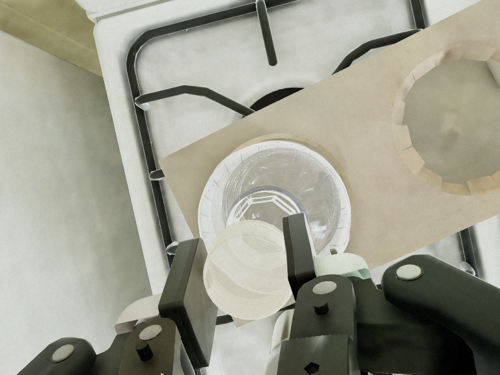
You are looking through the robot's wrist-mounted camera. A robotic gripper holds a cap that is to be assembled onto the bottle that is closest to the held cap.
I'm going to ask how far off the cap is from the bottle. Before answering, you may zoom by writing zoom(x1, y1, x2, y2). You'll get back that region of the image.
zoom(120, 150, 340, 370)
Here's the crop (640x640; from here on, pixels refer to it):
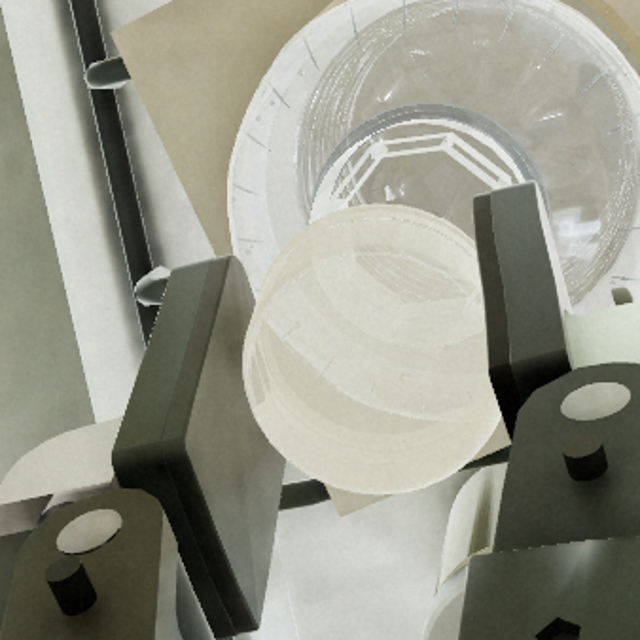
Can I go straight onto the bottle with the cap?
No. Swing the cap's back end 2.8° to the left and 10.2° toward the top of the picture, pivoting on its leading end. Shift the cap 3.8 mm to the right and 9.5 mm toward the top of the picture. Then slide it straight on.
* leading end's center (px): (382, 327)
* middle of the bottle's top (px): (421, 234)
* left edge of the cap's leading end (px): (255, 326)
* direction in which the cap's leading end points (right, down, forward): [0.06, -0.21, 0.98]
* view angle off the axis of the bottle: 8.4°
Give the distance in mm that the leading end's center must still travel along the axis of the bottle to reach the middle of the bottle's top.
Unclear from nearly end-on: roughly 0 to 8 mm. A side view would settle it.
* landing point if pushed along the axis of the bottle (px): (386, 320)
